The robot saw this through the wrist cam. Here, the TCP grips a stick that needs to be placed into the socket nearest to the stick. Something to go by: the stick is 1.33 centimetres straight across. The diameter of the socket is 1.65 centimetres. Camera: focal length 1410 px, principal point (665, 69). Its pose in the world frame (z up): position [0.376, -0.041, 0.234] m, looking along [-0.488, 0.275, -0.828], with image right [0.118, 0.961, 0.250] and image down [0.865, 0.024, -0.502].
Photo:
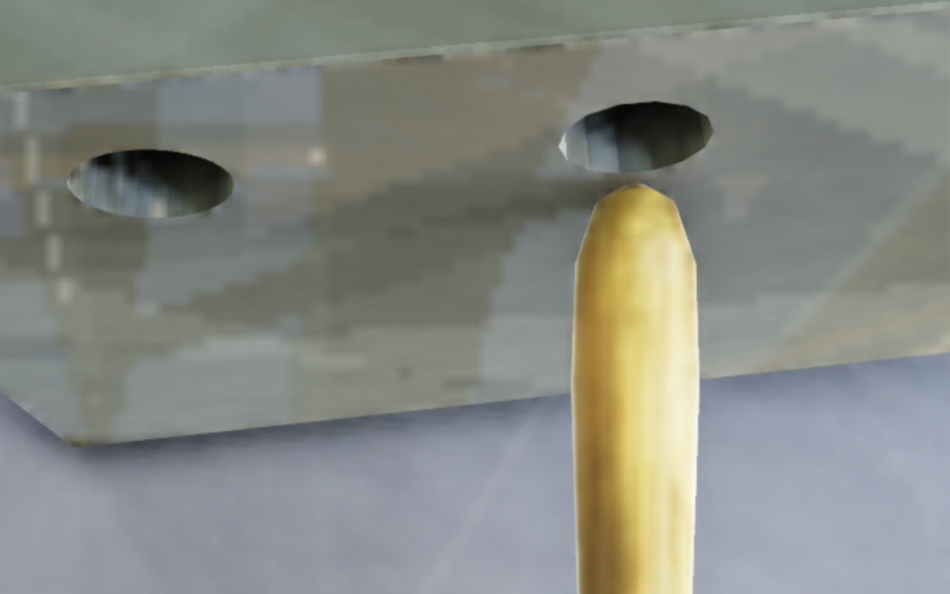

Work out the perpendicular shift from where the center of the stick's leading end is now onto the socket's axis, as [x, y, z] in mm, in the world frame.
[0.0, -2.2, 9.9]

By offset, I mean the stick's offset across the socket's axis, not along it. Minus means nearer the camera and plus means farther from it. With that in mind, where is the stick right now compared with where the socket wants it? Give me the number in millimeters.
+10.1 mm

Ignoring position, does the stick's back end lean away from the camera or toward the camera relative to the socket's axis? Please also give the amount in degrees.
1° toward

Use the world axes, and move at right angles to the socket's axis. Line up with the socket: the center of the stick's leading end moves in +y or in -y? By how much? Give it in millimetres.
2.2 mm -y

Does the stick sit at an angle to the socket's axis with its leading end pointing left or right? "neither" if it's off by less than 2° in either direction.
right

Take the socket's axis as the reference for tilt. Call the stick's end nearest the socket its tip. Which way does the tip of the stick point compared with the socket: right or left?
Right

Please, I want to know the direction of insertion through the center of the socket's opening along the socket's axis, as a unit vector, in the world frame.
[-1.00, 0.00, 0.00]

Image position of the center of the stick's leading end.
(635, 189)

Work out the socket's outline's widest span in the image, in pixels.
156

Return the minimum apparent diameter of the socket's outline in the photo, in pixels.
69

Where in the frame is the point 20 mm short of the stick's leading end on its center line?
(635, 362)

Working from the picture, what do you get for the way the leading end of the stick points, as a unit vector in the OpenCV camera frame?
[-0.01, -0.86, 0.50]

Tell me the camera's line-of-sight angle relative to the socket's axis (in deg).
63

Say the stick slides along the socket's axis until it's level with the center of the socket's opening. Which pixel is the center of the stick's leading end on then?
(634, 180)
